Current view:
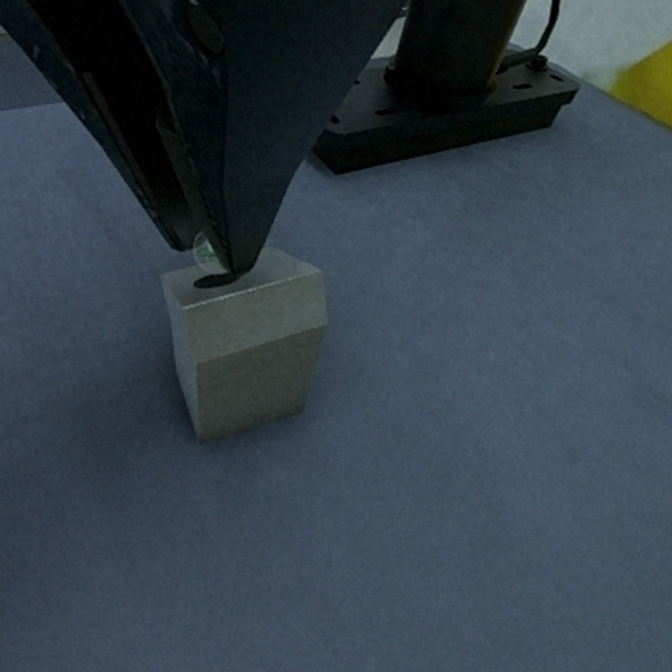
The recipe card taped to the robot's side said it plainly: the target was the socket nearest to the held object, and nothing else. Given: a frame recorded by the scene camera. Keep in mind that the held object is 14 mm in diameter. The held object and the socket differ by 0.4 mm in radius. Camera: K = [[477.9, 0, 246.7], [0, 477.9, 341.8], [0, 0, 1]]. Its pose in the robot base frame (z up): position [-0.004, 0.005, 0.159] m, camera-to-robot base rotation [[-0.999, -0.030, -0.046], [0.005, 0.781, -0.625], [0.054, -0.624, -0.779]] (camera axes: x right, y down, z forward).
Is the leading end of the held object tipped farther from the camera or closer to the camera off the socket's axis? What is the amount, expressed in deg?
farther, 2°
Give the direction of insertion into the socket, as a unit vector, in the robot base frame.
[-0.22, 0.44, -0.87]
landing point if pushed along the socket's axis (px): (223, 281)
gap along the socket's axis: 3 mm
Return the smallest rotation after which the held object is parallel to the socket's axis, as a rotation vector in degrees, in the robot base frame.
[2, 1, 0]
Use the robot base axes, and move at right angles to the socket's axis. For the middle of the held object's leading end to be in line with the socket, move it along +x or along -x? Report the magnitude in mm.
+x, 2 mm
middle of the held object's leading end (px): (222, 272)
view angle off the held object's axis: 73°
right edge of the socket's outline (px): (241, 275)
